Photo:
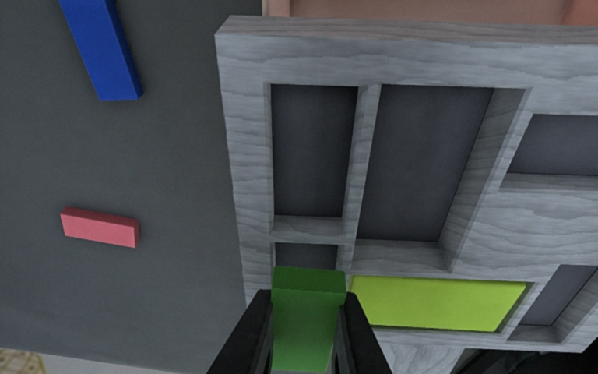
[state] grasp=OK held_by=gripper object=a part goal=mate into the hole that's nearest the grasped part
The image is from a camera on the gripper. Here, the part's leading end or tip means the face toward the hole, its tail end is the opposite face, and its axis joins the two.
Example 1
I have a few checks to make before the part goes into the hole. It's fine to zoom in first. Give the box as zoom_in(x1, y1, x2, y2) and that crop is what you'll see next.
zoom_in(140, 124, 390, 374)
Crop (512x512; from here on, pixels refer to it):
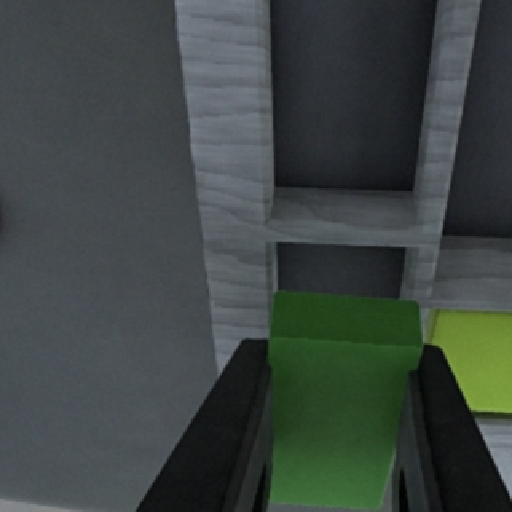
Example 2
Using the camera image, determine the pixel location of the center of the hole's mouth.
(337, 342)
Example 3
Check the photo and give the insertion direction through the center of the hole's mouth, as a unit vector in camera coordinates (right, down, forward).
[0.03, -0.61, 0.79]
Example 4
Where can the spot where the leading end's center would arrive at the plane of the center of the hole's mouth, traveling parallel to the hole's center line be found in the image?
(335, 315)
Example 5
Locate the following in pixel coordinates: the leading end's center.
(333, 387)
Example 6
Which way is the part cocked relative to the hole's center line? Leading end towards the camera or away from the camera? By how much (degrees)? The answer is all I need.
0°
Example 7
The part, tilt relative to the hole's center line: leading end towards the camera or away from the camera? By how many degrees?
0°
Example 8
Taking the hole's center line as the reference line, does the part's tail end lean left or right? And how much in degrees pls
0°
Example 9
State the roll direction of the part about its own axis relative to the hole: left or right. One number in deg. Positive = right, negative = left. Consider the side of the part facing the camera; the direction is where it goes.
3
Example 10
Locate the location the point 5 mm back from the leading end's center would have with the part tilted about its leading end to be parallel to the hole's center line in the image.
(332, 418)
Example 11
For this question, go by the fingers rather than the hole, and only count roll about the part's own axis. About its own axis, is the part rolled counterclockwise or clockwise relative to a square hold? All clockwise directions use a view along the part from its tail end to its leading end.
Clockwise
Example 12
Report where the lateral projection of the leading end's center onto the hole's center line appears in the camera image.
(335, 414)
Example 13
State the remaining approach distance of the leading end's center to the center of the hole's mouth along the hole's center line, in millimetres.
13.2 mm
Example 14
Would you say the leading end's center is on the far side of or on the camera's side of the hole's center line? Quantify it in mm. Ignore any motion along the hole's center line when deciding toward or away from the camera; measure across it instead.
Camera's side, 7.1 mm
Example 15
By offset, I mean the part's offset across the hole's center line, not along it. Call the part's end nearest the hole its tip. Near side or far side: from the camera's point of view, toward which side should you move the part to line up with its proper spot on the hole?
Far side
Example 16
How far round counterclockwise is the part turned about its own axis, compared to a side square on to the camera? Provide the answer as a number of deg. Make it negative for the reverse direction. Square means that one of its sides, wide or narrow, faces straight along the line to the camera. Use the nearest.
-4
